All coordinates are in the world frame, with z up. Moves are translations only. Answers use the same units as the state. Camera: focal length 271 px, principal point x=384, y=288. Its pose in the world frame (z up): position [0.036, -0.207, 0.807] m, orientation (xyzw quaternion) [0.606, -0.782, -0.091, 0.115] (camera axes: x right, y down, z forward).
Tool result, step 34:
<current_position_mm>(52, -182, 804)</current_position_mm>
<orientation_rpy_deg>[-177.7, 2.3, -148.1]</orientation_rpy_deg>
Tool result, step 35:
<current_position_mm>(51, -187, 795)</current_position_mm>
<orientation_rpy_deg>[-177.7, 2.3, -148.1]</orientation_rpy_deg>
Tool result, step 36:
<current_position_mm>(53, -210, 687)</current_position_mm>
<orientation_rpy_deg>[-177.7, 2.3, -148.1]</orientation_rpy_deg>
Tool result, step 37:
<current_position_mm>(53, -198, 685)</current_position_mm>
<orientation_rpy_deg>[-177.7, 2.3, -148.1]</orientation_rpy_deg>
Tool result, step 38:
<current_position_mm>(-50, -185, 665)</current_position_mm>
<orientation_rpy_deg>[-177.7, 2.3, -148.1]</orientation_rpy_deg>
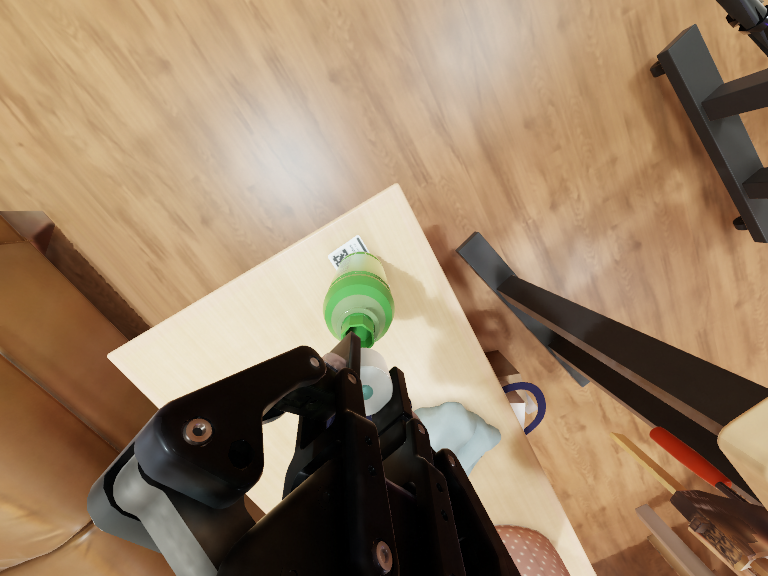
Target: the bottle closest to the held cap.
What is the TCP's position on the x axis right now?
-50

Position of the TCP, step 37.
(53, -198, 685)

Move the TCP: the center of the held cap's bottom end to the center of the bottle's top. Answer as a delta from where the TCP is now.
(3, 2, -35)
